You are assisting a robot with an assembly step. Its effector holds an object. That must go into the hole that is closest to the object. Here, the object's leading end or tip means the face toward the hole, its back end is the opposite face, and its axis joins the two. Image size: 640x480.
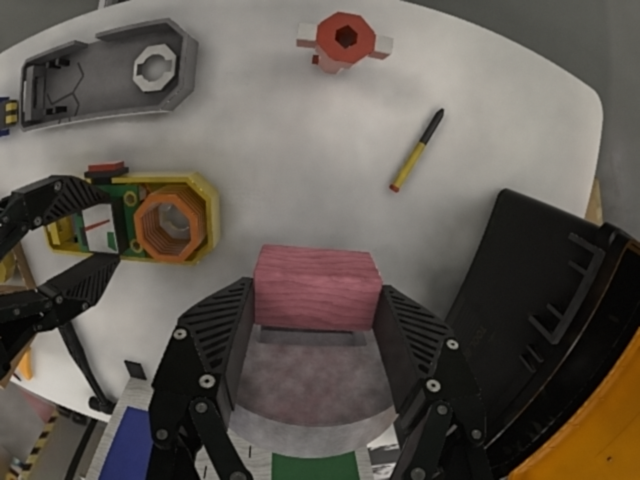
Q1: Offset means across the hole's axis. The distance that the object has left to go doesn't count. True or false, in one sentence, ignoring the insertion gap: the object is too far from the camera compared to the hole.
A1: False, it is not too far from the camera.
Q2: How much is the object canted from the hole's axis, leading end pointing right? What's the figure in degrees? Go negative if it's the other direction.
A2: 0
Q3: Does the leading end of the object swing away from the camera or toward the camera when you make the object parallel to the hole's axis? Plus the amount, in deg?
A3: 0 degrees
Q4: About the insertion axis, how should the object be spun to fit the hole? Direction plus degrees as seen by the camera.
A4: CCW 2°
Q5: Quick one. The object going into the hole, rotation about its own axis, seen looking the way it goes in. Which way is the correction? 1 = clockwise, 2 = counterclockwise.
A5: 2
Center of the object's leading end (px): (312, 311)
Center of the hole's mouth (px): (311, 326)
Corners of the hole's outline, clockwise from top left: (260, 307), (356, 311), (367, 346), (255, 342)
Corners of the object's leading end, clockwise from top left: (261, 292), (361, 298), (371, 332), (253, 326)
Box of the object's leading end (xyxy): [253, 292, 371, 332]
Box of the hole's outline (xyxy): [255, 307, 367, 346]
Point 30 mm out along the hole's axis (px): (316, 286)
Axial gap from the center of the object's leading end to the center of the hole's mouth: 14.4 mm
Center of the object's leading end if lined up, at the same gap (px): (313, 308)
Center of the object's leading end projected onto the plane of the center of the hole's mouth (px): (310, 330)
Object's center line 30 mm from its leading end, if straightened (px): (318, 266)
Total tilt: 1 degree
